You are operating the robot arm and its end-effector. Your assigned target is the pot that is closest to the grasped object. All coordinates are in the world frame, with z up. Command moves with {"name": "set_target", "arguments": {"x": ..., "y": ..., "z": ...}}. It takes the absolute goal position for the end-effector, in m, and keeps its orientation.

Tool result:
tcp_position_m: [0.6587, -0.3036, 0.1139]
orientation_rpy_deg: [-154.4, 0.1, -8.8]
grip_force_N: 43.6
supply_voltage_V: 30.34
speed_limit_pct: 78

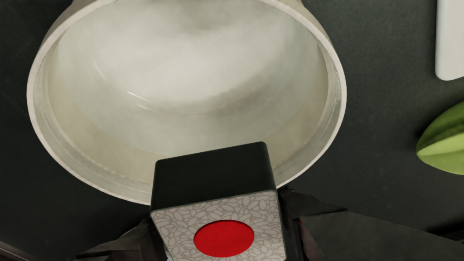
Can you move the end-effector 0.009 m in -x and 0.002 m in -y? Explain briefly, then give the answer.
Now at [0.6587, -0.3036, 0.1139]
Move by [-0.0090, -0.0020, 0.0000]
x: 0.6587 - 0.0090 = 0.6497
y: -0.3036 - 0.0020 = -0.3056
z: 0.1139 + 0.0000 = 0.1139
Answer: {"name": "set_target", "arguments": {"x": 0.6497, "y": -0.3056, "z": 0.1139}}

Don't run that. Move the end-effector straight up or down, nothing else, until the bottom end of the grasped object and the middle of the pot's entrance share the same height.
{"name": "set_target", "arguments": {"x": 0.6587, "y": -0.3036, "z": 0.0913}}

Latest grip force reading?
43.6 N
